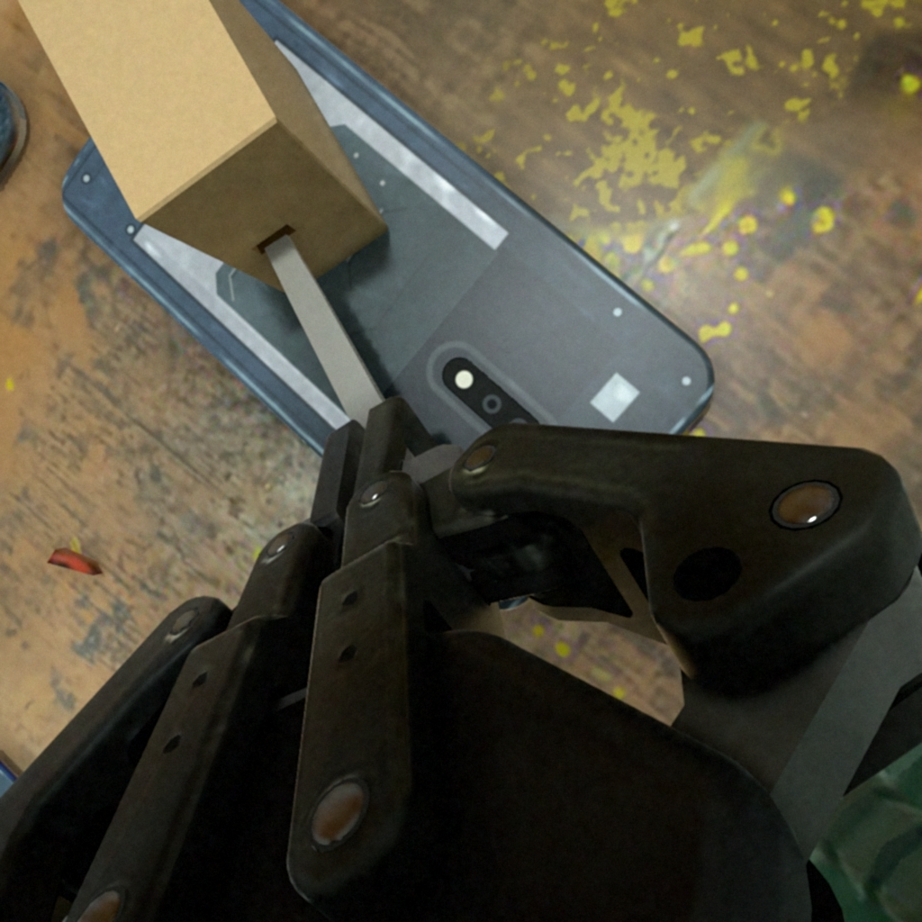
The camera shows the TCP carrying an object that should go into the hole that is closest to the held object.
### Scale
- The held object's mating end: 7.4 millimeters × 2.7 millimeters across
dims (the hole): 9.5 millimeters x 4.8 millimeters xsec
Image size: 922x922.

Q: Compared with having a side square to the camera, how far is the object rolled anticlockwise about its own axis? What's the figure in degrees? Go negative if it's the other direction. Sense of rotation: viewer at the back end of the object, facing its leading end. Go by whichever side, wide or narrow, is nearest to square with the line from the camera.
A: 14
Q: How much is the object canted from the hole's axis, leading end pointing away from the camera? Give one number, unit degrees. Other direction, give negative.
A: -3
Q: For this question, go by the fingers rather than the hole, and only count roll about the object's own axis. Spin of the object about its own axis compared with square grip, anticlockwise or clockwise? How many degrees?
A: clockwise, 3 degrees
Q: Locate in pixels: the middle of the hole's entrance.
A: (274, 239)
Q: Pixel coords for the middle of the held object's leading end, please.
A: (277, 242)
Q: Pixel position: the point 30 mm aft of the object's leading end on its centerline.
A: (343, 365)
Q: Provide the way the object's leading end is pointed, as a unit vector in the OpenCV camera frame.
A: [-0.48, -0.88, 0.05]
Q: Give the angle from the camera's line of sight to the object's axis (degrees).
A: 67 degrees
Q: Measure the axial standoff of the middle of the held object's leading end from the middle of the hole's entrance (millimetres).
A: 0.6 mm
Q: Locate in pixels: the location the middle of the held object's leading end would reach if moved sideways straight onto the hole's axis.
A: (275, 242)
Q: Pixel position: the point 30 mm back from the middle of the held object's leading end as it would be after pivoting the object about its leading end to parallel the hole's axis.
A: (344, 362)
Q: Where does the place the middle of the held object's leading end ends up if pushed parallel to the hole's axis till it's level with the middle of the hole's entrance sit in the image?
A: (275, 240)
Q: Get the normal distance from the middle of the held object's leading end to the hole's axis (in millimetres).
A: 0.5 mm
